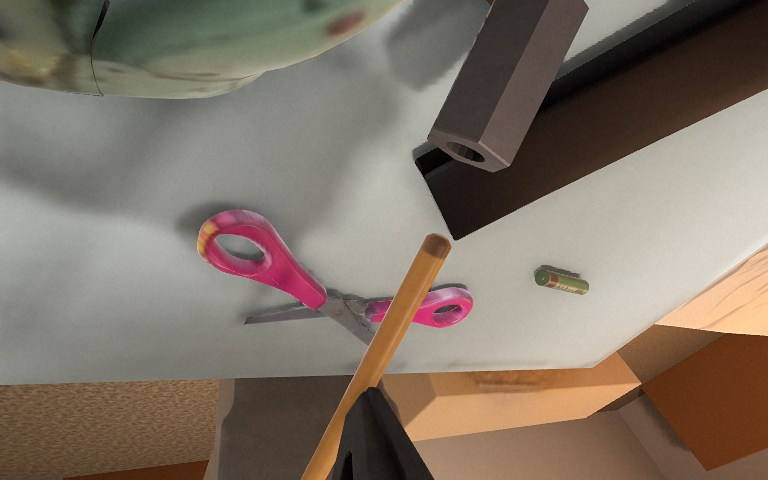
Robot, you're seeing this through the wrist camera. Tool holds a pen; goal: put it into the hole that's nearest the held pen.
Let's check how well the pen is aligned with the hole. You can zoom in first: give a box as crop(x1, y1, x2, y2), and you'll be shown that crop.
crop(270, 60, 570, 360)
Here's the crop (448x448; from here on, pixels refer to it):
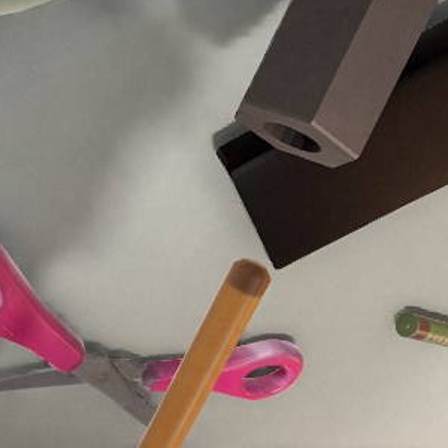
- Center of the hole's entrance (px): (291, 137)
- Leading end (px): (255, 264)
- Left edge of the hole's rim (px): (262, 124)
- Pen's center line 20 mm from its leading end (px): (207, 356)
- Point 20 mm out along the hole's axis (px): (241, 238)
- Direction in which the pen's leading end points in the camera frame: [0.40, -0.86, -0.31]
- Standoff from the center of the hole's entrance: 23 mm
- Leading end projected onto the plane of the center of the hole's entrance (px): (315, 145)
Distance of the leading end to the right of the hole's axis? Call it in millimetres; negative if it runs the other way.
4
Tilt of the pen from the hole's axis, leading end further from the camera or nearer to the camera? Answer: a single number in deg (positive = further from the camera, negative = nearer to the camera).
-15
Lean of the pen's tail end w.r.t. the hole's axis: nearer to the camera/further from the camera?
Further
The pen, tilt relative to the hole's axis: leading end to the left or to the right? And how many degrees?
1° right
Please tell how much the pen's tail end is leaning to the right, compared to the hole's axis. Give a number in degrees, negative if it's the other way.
-1
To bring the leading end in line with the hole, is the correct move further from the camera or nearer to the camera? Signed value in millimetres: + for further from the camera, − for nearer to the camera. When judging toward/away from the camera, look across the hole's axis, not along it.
2
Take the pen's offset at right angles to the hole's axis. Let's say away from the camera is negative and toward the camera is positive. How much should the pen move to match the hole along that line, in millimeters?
-2 mm
